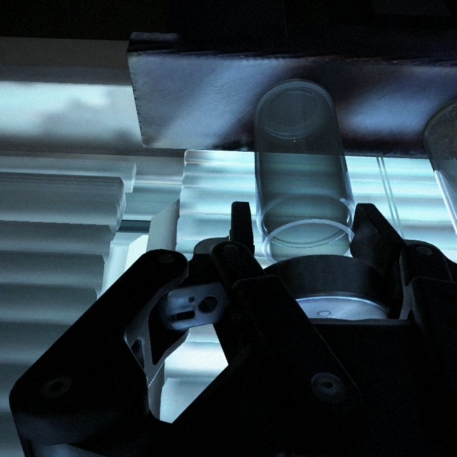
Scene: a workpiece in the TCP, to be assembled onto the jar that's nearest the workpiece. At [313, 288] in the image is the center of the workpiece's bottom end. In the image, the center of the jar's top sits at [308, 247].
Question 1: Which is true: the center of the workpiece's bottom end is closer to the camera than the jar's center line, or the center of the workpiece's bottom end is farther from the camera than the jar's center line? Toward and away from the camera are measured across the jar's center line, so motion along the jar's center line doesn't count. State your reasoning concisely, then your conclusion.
Leading end at [313, 288], jar at [308, 247]
Gap along the axis ≈ 29.0 mm
Pushed straight on, it lands at [305, 219]
Its miss has a component of 27.4 px closer to the camera
Scale that way ≈ 1.43 px/mm
Offset = 27.4 / 1.43 = 19.2 mm
Final answer: closer
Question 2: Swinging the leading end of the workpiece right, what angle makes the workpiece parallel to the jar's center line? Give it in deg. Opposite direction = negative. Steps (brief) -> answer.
Leading end at [313, 288]
10 mm back along its center line: [316, 316]
If it were straight, that would be at [316, 316]
The difference has a component of 0.1 px right
At about 3.15 px/mm, that's 0.1 / 3.15 = 0.0 mm
Its back end leans asin(0.0 / 10) = 0° that way
Final answer: 0
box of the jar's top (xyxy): [261, 218, 356, 270]
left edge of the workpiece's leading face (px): [248, 293]
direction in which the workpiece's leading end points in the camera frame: [0.01, -0.82, 0.58]
